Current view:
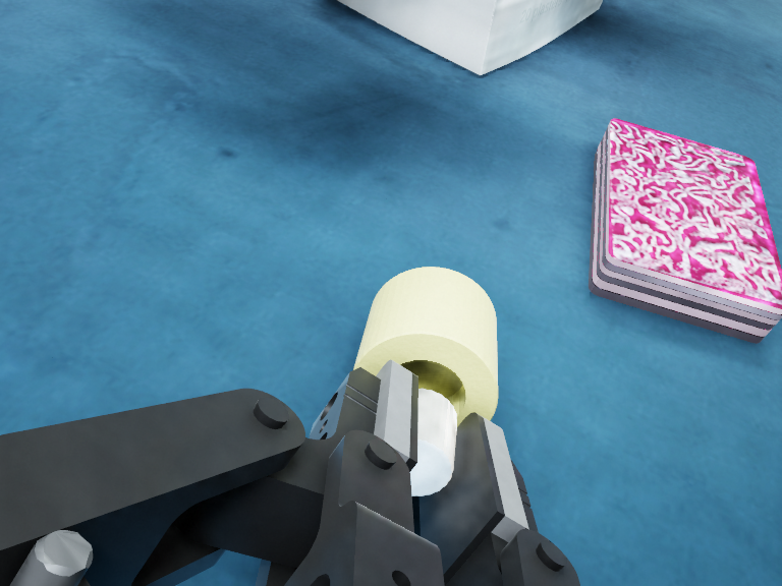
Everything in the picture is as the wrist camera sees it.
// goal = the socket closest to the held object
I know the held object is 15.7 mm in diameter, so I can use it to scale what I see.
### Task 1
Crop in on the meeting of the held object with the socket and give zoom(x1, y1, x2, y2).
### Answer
zoom(350, 300, 540, 490)
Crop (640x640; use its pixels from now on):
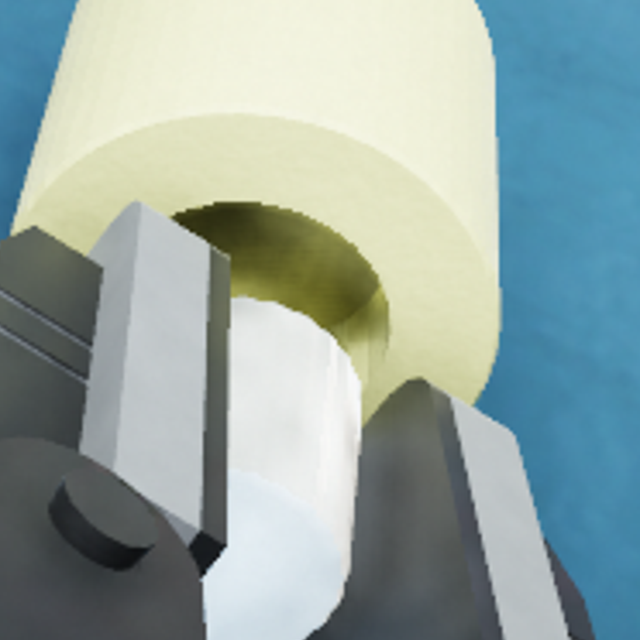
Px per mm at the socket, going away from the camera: 12.1
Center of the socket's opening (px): (246, 320)
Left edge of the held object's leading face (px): (118, 374)
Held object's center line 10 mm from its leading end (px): (223, 495)
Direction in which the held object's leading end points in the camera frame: [0.13, -0.48, 0.87]
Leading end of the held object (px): (239, 392)
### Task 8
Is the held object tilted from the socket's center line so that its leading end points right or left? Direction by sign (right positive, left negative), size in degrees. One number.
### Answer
1
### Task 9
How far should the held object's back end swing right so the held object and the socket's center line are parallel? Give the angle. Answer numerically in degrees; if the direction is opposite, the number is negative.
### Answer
1
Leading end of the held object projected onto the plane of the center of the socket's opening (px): (244, 352)
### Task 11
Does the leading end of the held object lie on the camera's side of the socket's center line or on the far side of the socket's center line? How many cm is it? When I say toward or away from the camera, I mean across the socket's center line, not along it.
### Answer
0.27 cm to the far side
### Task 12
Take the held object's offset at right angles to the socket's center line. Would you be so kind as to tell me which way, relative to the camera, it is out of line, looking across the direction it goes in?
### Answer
Away from the camera
